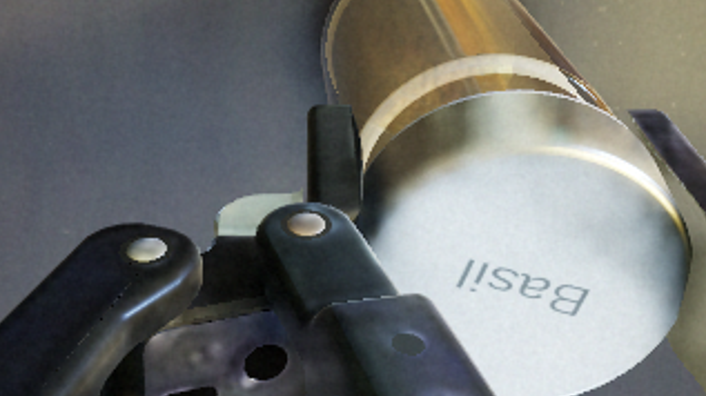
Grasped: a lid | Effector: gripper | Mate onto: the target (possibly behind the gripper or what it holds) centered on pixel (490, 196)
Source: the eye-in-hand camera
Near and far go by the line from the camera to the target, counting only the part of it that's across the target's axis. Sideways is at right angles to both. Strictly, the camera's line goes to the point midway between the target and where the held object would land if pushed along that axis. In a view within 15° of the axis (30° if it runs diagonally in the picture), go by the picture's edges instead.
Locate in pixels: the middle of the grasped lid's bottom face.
(505, 222)
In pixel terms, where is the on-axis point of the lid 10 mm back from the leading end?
(517, 268)
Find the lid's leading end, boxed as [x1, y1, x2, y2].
[350, 88, 663, 338]
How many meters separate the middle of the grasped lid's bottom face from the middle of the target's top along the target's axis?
0.0088 m
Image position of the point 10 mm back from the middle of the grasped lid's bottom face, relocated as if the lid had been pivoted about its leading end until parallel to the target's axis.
(521, 257)
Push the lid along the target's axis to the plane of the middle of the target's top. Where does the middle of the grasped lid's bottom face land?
(492, 194)
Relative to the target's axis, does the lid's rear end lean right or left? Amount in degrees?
6° left
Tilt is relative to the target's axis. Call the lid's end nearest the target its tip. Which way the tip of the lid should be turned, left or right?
It should be turned to the left.
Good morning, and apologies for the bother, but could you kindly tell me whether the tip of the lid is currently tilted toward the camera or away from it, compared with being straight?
Toward
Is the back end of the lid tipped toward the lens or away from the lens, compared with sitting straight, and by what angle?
Away from the lens, 8°
